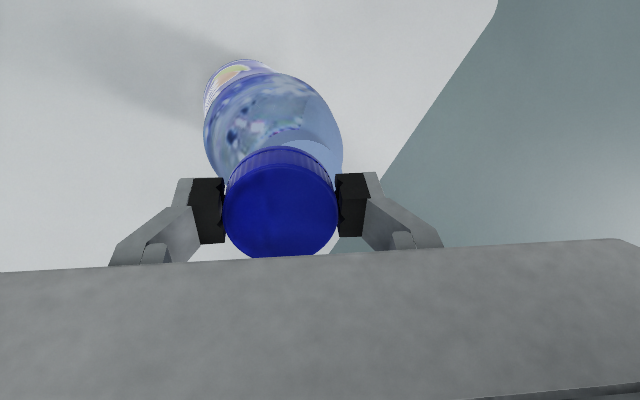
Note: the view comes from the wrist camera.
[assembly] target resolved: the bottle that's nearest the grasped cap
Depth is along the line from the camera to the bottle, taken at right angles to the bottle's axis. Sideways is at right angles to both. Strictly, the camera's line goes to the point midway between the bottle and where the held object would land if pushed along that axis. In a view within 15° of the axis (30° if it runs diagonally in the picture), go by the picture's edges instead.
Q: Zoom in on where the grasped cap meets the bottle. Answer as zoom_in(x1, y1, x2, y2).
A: zoom_in(150, 100, 370, 320)
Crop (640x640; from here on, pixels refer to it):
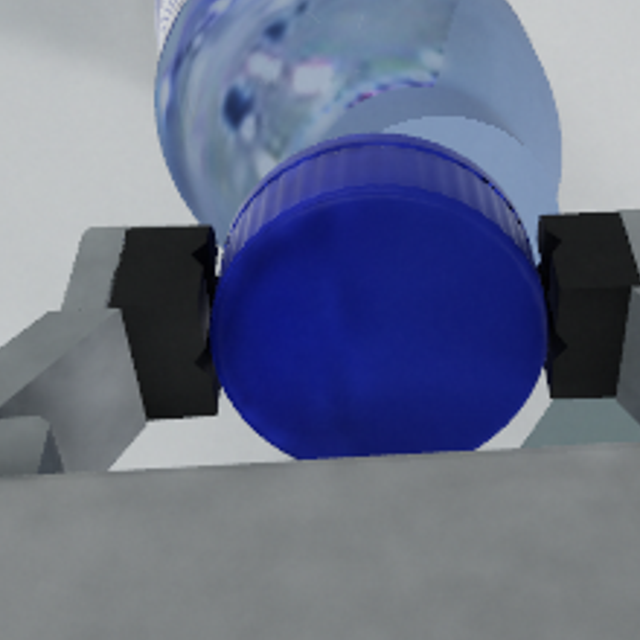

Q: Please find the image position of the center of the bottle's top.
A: [442, 237]

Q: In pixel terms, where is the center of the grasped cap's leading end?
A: [380, 278]

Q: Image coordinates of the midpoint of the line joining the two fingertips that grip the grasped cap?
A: [379, 254]

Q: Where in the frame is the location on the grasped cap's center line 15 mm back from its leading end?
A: [383, 333]

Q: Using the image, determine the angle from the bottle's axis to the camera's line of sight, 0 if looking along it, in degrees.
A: 24 degrees

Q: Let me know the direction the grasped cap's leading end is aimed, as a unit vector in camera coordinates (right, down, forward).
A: [-0.12, -0.45, 0.89]

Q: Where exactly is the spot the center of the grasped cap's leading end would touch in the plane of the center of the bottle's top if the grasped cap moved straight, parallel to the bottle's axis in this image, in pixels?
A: [373, 263]

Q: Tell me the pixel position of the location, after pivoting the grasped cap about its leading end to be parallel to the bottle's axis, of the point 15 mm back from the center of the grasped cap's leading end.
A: [402, 324]

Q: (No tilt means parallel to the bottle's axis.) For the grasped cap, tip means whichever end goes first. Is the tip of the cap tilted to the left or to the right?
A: The tip is tilted to the right.

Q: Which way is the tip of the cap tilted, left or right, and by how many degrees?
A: Right, 10 degrees
